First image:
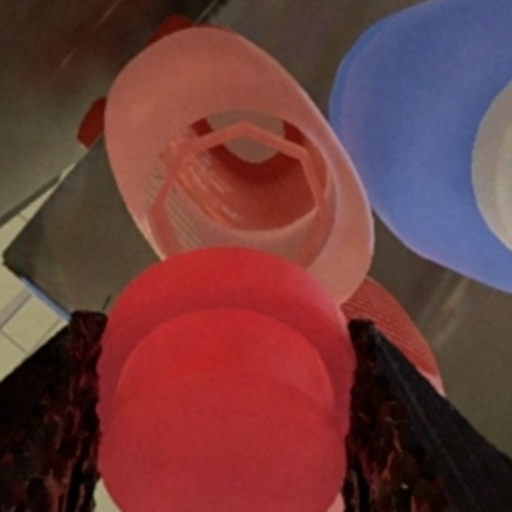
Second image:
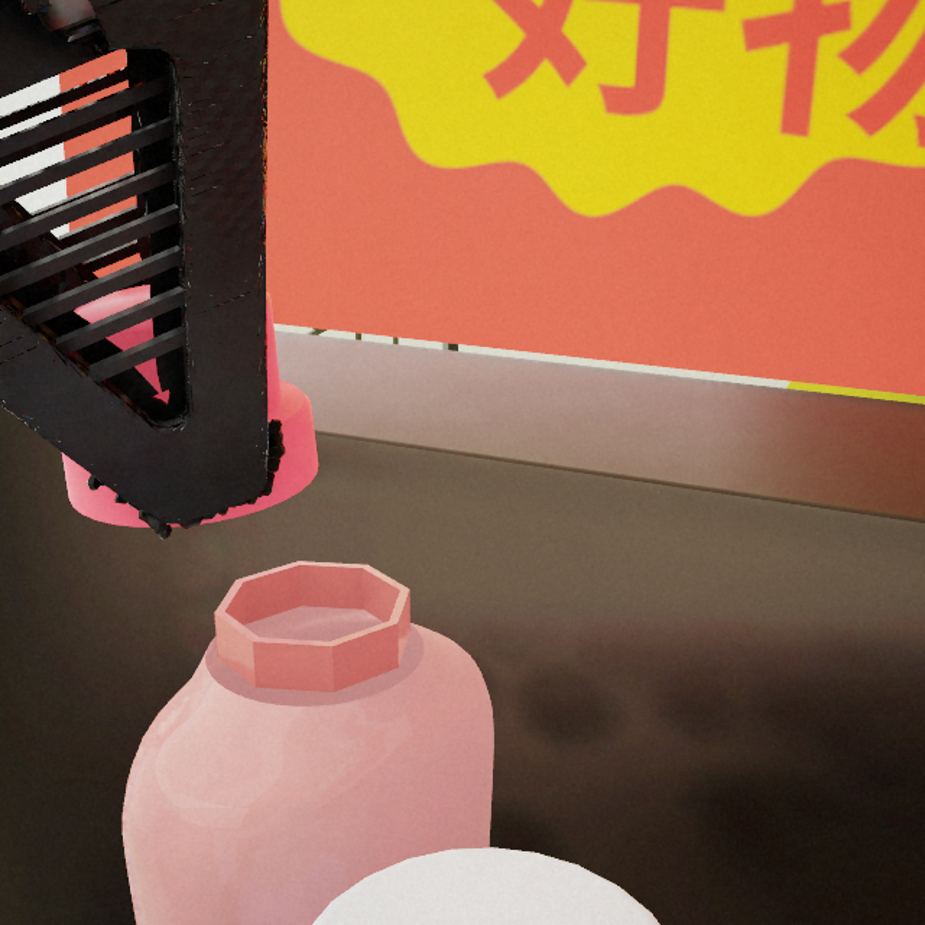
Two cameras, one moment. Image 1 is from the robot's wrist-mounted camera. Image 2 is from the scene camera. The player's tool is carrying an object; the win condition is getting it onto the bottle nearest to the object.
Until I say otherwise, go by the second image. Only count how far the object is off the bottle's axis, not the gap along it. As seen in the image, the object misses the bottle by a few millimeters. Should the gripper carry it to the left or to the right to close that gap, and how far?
To the right, 16.8 mm

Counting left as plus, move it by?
-16.8 mm

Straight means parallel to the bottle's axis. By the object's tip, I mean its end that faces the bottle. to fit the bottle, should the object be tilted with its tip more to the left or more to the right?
left

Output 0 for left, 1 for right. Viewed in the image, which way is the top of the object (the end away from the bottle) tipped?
0

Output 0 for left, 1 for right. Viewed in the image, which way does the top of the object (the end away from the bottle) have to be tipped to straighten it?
1
